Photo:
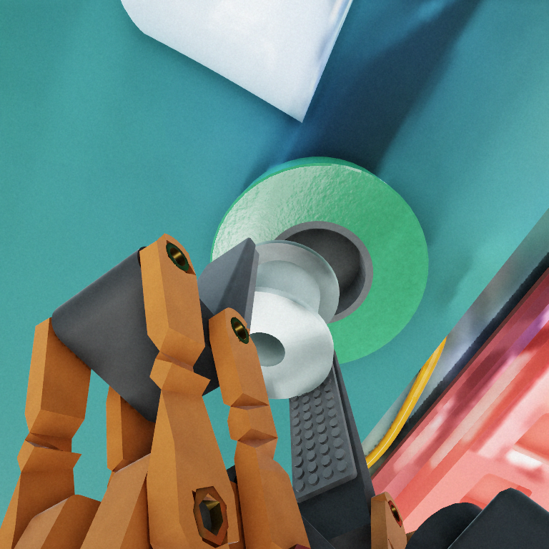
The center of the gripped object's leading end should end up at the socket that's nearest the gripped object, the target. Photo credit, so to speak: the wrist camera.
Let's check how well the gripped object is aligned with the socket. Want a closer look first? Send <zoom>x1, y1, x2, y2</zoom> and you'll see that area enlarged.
<zoom>170, 150, 440, 420</zoom>
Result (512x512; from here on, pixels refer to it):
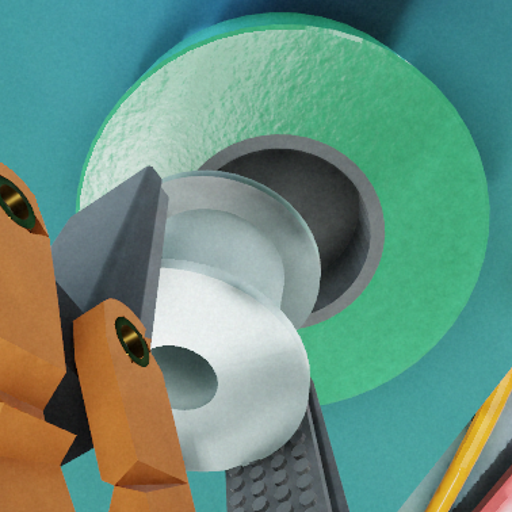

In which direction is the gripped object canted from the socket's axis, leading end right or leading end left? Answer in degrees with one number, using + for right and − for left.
7

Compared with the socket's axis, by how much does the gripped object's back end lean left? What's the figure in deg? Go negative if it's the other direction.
7

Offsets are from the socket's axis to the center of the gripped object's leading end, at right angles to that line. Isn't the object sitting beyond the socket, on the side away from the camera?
No

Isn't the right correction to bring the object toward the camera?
No

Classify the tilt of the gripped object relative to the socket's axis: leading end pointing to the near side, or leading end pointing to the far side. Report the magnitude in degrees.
9° to the near side

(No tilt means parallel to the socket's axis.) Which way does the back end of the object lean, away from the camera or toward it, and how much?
Away from the camera, 9 degrees.
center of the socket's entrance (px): [277, 237]
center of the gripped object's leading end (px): [213, 266]
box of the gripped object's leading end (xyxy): [112, 170, 320, 349]
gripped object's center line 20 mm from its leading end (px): [197, 316]
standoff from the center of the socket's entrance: 32.2 mm
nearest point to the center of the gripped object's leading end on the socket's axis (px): [280, 288]
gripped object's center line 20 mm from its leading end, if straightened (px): [208, 304]
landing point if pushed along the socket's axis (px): [220, 218]
